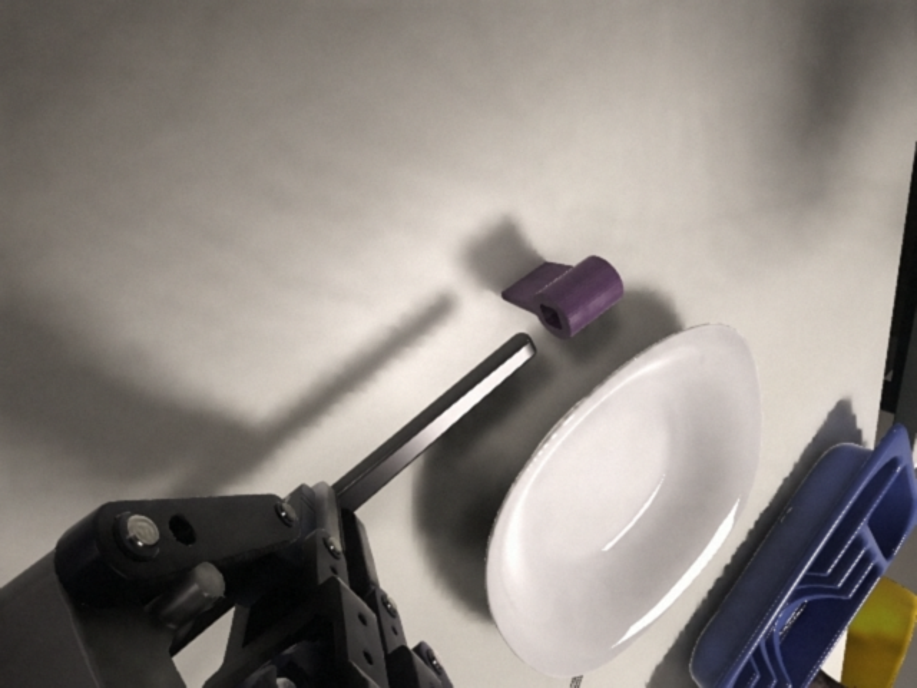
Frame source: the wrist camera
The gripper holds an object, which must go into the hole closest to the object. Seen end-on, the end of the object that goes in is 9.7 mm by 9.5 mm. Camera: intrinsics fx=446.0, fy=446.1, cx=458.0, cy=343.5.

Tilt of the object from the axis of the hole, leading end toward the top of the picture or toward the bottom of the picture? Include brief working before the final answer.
Leading end at (530, 340)
50 mm back along its center line: (434, 420)
If it were straight, that would be at (430, 414)
The difference has a component of 6.9 px toward the bottom of the picture
At about 2.65 px/mm, that's 6.9 / 2.65 = 2.6 mm
Its back end leans asin(2.6 / 50) = 3° that way, so its leading end points toward the top of the picture
=> Up
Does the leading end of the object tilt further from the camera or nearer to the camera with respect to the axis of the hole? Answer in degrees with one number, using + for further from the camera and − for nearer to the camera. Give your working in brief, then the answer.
If it were straight, the object would be seen about 68° from end-on
It's seen about 71° from end-on
Its back end leans 71 - 68 = 3° further from the camera, so its leading end points nearer to the camera
=> -3
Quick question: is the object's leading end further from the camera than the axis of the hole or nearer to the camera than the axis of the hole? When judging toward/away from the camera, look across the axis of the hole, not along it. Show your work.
Leading end at (530, 340), hole at (550, 316)
Gap along the axis ≈ 11.3 mm
Pushed straight in, it lands at (551, 324)
Its miss has a component of 4.6 px further from the camera
Scale that way ≈ 1.08 px/mm
Offset = 4.6 / 1.08 = 4.3 mm
=> Further
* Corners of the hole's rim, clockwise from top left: (538, 303), (556, 309), (563, 331), (546, 323)
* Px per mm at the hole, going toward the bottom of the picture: 2.5
